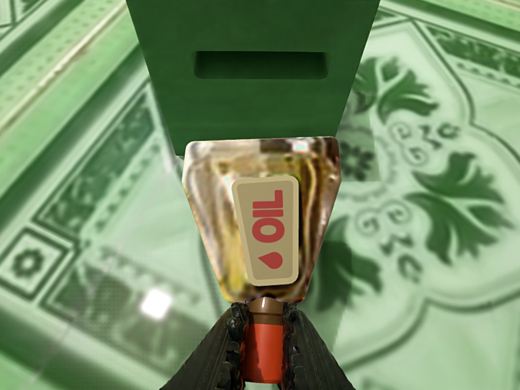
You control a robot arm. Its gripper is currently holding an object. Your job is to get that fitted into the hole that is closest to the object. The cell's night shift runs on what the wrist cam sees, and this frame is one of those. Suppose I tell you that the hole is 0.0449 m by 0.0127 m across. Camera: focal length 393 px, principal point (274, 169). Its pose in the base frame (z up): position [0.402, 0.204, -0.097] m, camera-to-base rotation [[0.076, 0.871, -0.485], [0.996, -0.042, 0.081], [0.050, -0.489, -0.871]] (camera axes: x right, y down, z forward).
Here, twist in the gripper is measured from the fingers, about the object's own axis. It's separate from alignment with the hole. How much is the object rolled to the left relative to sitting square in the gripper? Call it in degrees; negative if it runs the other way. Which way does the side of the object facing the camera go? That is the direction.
2

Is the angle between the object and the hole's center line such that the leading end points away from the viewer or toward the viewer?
toward

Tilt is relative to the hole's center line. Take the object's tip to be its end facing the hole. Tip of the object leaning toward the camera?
Yes

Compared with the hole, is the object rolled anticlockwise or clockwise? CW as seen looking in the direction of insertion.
anticlockwise

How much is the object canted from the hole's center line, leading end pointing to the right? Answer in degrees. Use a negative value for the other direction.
0

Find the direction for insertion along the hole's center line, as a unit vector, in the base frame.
[-1.00, 0.04, 0.00]

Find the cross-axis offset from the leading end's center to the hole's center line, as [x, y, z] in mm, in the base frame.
[0.0, 0.5, -0.6]
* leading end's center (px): (262, 145)
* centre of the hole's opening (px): (261, 65)
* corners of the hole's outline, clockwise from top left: (189, 50), (333, 52), (326, 79), (194, 78)
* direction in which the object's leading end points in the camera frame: [-0.04, -0.91, 0.40]
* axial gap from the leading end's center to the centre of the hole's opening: 31 mm
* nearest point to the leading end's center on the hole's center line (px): (264, 146)
